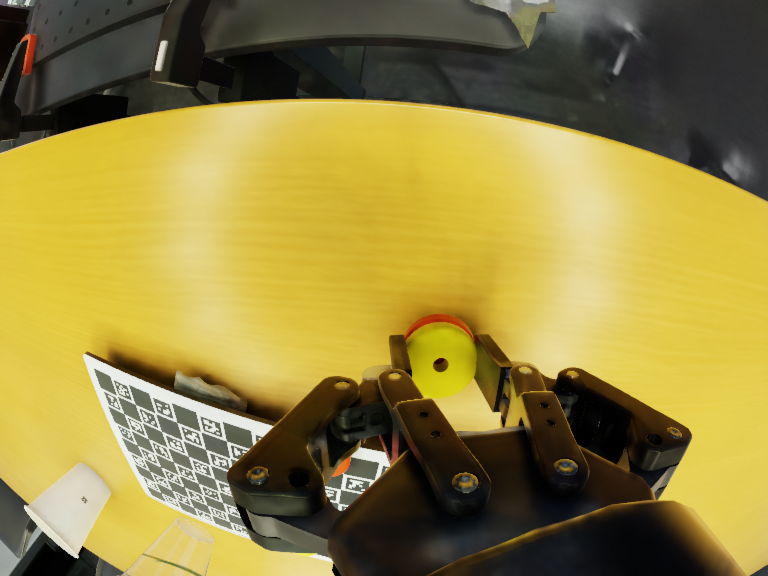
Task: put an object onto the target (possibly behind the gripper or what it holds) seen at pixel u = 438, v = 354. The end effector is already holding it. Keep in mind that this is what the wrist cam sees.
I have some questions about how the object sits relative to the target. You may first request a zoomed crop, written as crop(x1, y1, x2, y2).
crop(370, 290, 530, 450)
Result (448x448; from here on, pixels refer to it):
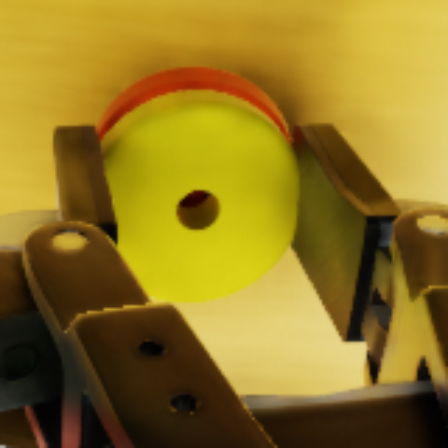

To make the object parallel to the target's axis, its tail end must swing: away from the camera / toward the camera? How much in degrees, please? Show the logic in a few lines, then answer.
Leading end at (189, 188)
10 mm back along its center line: (199, 212)
If it were straight, that would be at (191, 219)
The difference has a component of 5.7 px toward the camera
At about 4.95 px/mm, that's 5.7 / 4.95 = 1.2 mm
Its tail end leans asin(1.2 / 10) = 7° that way, so its leading end points away from the camera
Answer: 7 degrees away

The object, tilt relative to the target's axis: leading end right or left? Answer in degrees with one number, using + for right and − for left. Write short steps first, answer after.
Leading end at (189, 188)
10 mm back along its center line: (199, 212)
If it were straight, that would be at (191, 219)
The difference has a component of 8.1 px right
At about 5.94 px/mm, that's 8.1 / 5.94 = 1.4 mm
Its tail end leans asin(1.4 / 10) = 8° that way, so its leading end points left
Answer: -8
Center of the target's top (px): (192, 179)
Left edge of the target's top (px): (88, 187)
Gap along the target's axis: 3.3 mm
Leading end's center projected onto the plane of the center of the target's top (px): (189, 179)
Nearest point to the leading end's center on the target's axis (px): (193, 189)
